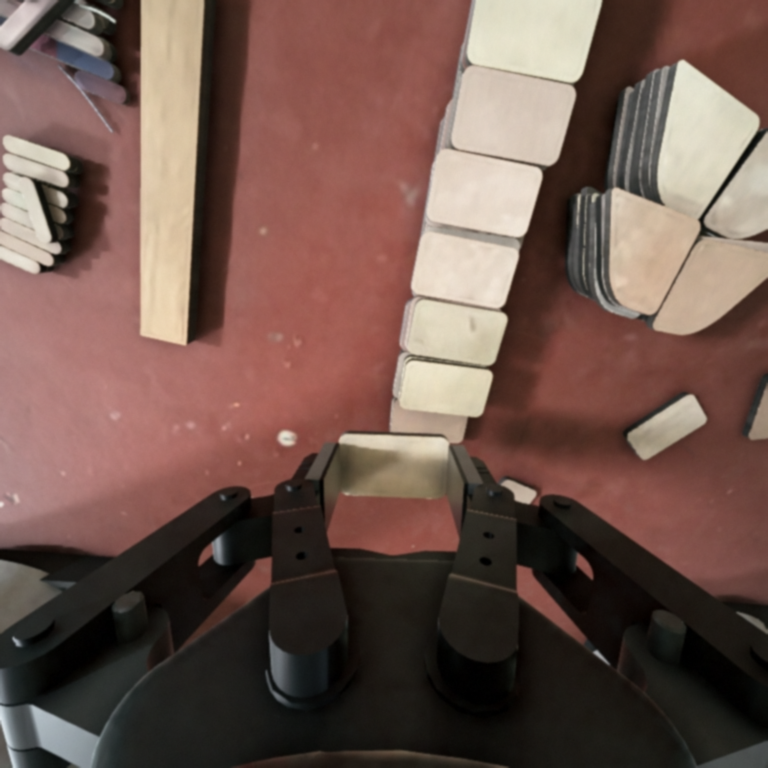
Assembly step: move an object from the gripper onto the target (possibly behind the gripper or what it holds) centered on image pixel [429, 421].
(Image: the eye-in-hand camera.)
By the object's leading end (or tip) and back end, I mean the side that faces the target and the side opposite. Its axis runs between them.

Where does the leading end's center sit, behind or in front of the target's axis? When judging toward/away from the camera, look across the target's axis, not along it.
In front
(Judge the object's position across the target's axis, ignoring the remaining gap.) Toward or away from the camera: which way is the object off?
Toward the camera
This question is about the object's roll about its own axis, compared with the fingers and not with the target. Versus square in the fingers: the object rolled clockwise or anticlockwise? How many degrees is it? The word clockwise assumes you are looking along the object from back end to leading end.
Clockwise, 0.9 deg
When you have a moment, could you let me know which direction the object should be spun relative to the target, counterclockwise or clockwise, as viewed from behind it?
Clockwise
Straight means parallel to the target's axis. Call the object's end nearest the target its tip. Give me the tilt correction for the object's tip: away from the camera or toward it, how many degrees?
Toward the camera, 11.4°
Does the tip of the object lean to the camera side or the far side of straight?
It leans to the far side, by 11.4°.
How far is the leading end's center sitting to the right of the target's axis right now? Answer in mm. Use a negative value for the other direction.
-23
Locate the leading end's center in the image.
[393, 462]
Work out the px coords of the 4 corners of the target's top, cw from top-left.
[394, 397], [471, 404], [462, 444], [389, 438]
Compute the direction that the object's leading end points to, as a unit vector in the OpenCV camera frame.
[0.03, -0.19, 0.98]
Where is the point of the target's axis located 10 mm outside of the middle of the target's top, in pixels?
[432, 429]
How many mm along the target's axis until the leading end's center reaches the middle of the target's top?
63 mm
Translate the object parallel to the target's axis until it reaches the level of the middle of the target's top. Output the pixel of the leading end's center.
[387, 402]
